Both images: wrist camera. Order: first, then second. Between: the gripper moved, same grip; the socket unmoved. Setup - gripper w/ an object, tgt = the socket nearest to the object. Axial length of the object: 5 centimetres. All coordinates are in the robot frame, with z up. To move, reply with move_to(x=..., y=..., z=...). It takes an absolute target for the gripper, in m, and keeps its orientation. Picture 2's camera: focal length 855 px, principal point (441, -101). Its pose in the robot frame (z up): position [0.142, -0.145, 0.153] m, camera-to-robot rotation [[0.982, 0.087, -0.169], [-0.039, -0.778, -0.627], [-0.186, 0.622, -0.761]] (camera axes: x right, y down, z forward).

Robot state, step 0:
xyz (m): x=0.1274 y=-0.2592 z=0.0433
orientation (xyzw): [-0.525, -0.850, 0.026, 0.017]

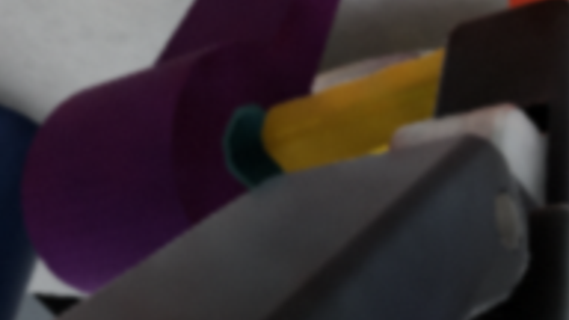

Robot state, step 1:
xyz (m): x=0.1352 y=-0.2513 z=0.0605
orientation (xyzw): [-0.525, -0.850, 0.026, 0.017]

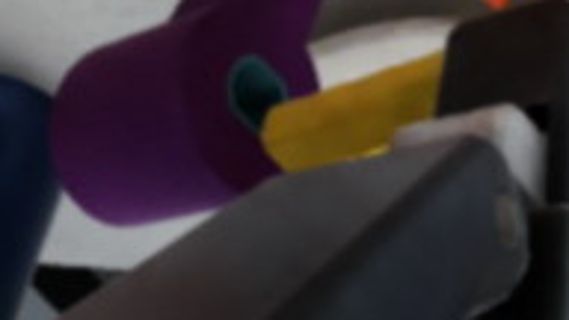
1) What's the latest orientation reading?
[-0.525, -0.850, 0.026, 0.017]
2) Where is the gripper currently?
x=0.1352 y=-0.2513 z=0.0605
